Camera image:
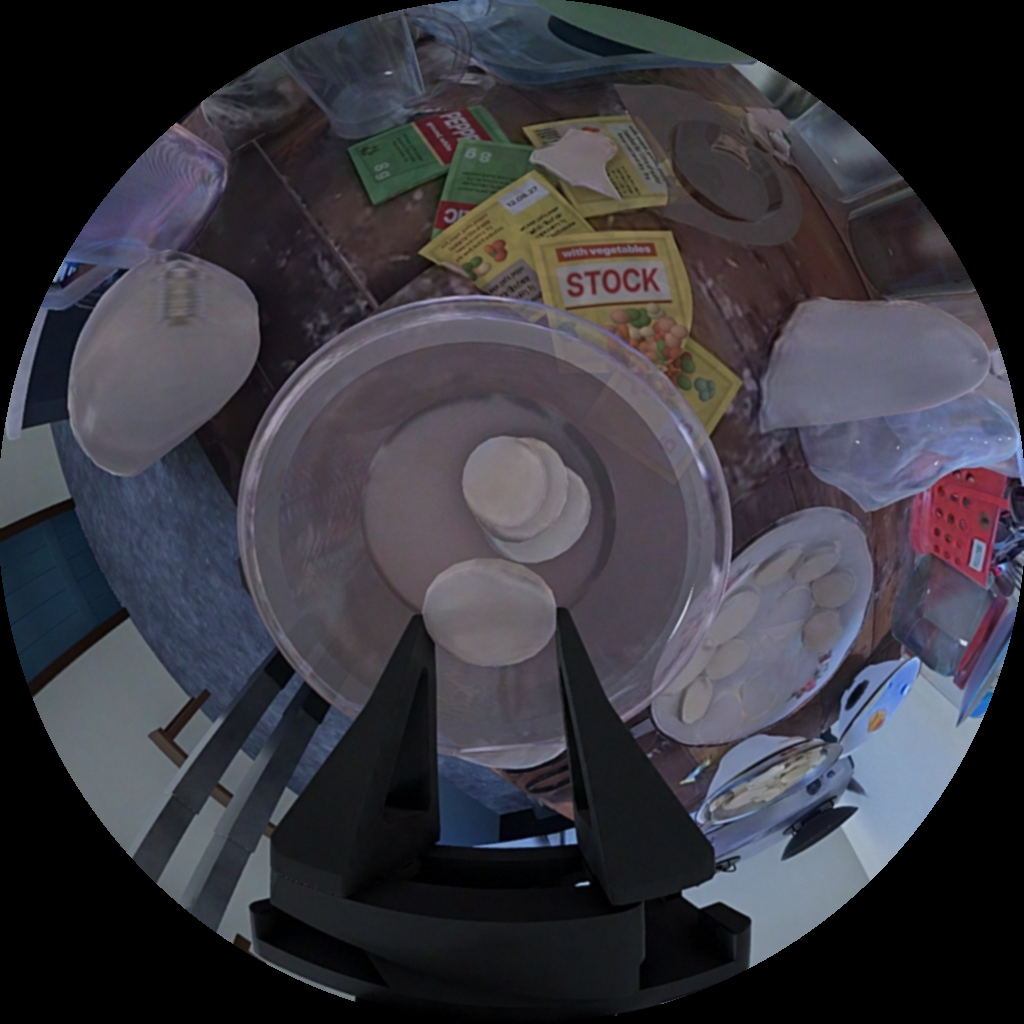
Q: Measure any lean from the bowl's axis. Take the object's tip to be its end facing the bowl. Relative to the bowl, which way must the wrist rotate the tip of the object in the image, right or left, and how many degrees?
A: Right, 3 degrees
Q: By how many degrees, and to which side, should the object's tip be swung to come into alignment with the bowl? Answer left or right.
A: 3 degrees, right
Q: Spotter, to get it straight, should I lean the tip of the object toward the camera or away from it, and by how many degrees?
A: Away from the camera, 9°
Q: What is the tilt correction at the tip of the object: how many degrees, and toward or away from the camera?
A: 9° away from the camera
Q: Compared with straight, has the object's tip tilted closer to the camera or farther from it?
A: Closer to the camera.
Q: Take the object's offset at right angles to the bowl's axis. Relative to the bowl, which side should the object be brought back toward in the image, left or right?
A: Left
